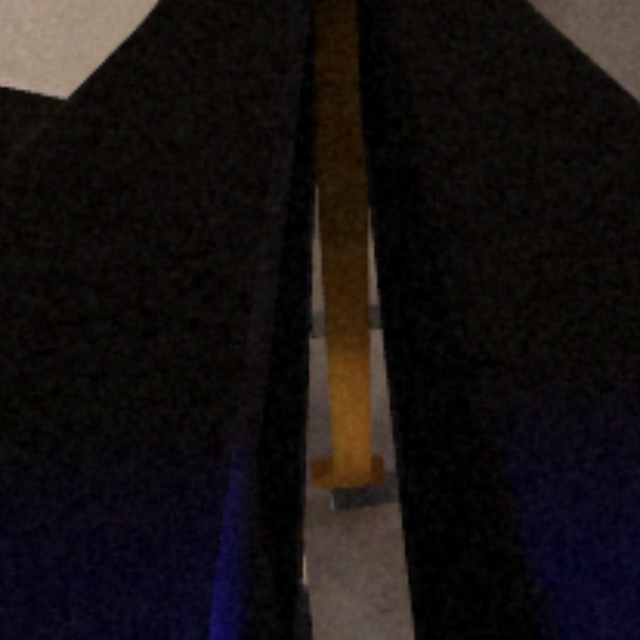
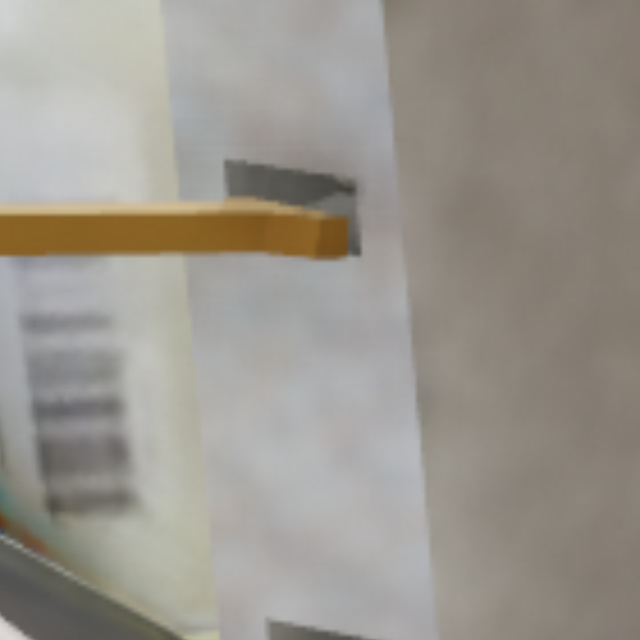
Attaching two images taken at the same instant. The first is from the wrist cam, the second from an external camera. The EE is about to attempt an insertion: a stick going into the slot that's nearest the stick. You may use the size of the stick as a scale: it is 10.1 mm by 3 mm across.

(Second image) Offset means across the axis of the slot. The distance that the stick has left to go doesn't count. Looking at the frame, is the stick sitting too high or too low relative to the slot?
Too low
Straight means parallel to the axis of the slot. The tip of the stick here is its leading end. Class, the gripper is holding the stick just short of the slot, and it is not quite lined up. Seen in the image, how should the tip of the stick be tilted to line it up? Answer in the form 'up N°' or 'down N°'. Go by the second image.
up 15°
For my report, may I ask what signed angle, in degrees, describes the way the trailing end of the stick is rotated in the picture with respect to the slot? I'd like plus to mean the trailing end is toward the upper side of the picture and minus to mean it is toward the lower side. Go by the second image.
+15°
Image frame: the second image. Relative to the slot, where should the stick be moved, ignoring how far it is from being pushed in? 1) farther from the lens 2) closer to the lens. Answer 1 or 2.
1
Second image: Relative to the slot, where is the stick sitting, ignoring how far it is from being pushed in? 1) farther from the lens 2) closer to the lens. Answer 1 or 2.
2
